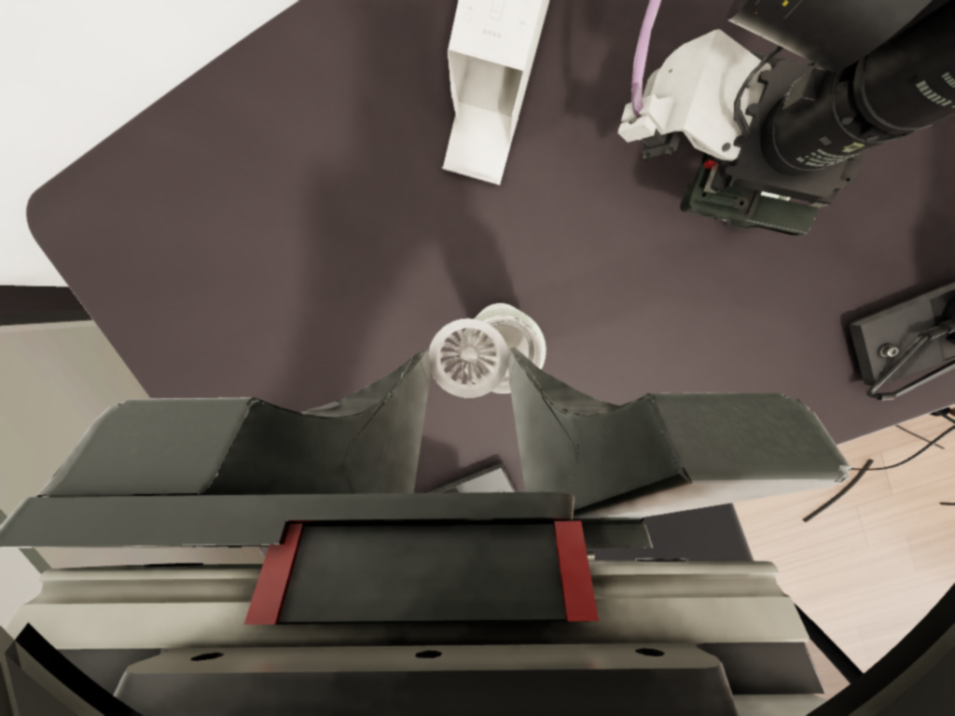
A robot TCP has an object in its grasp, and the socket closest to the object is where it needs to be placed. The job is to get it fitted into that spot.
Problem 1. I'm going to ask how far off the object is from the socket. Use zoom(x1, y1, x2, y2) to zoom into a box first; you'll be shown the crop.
zoom(360, 240, 600, 480)
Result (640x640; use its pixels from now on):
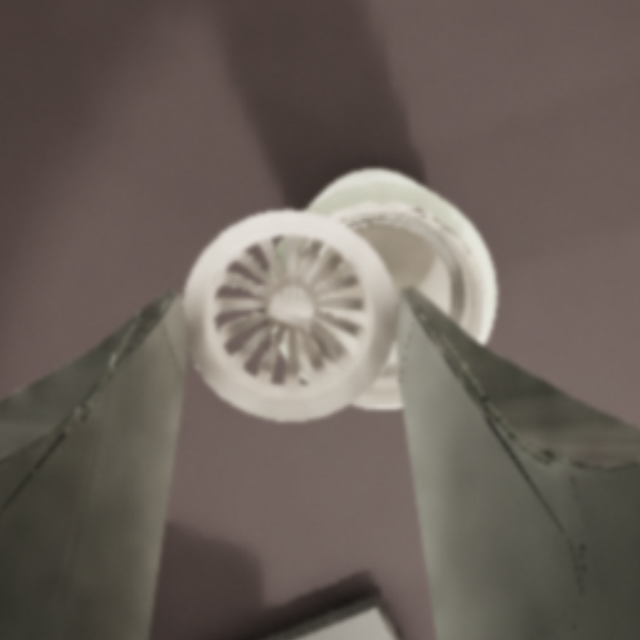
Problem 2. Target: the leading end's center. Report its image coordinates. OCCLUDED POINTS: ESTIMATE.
x=292, y=303
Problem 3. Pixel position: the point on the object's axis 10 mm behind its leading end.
x=291, y=312
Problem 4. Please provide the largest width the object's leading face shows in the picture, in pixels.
142
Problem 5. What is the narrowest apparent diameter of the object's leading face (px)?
137
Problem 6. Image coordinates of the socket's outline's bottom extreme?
x=379, y=405
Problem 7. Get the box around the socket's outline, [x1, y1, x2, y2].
[283, 212, 480, 404]
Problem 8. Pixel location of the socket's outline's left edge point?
x=282, y=310
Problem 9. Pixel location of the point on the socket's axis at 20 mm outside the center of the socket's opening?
x=383, y=329
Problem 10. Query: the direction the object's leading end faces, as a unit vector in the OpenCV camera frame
[0.01, -0.20, 0.98]
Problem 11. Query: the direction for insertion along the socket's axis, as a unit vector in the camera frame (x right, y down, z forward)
[0.06, -0.21, 0.98]
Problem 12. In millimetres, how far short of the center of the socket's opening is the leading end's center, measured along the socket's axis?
Unclear from nearly end-on: about 5 to 25 mm. A side view would settle it.
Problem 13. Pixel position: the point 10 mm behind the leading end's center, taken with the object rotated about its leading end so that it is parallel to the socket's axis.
x=288, y=312
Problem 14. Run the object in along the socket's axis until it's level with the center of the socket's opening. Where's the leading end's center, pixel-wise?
x=299, y=287
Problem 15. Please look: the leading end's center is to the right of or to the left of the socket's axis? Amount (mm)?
19.8 mm left
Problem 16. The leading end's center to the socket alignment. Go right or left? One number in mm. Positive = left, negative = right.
-19.8
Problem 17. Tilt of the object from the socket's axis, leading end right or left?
Left
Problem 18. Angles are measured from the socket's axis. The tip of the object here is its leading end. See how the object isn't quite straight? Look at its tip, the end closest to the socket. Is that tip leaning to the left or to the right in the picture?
Left
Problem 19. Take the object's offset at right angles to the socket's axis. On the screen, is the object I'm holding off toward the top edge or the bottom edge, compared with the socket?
top
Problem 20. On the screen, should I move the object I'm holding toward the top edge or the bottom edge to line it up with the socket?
bottom
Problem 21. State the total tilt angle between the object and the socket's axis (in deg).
3
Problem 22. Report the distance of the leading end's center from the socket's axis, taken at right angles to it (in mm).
20.6
